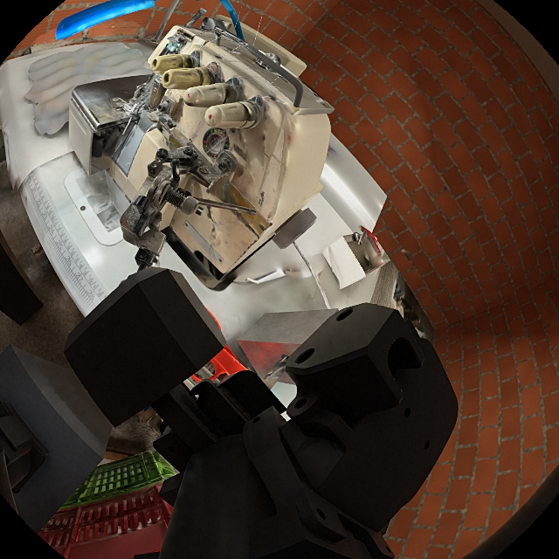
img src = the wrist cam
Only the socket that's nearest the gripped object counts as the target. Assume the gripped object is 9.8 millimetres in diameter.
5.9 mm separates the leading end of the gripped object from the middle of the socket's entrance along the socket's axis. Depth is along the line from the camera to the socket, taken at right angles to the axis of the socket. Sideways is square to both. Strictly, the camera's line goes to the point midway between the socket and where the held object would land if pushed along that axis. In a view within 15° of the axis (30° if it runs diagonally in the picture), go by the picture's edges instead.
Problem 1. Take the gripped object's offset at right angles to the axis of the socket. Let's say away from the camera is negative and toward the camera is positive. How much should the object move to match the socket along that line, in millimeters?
-10 mm
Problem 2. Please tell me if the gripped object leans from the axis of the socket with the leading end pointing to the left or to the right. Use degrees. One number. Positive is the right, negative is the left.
-2
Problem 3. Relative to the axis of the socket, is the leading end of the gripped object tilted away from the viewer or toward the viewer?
Away
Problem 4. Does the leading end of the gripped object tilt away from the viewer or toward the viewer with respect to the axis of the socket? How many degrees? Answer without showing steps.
9° away
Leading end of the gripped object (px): (286, 358)
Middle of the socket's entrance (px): (286, 358)
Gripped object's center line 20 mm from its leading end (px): (275, 373)
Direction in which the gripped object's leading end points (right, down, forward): [0.47, -0.36, 0.80]
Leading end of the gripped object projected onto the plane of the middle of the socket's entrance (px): (290, 354)
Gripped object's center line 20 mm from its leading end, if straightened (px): (273, 374)
